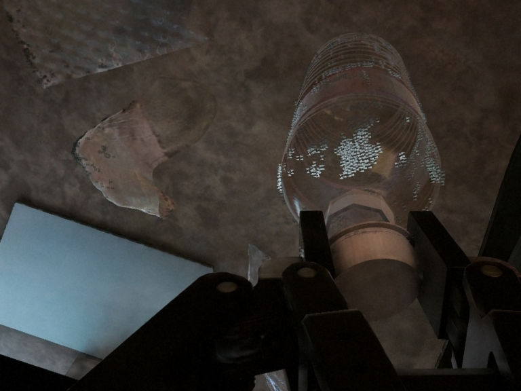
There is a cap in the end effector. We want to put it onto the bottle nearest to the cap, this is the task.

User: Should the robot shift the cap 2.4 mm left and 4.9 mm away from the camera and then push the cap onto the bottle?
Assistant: No. Swing the cap's back end 11 degrees left and 12 degrees towards the camera, pivoting on its leading end. Then make that move, and slide it straight on.
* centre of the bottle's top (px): [358, 235]
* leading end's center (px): [366, 257]
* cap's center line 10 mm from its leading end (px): [373, 282]
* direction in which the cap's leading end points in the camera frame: [-0.06, -0.62, 0.79]
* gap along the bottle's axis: 21.3 mm
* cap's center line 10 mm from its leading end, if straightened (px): [366, 277]
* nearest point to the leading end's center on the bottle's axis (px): [358, 270]
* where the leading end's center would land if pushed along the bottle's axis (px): [365, 222]
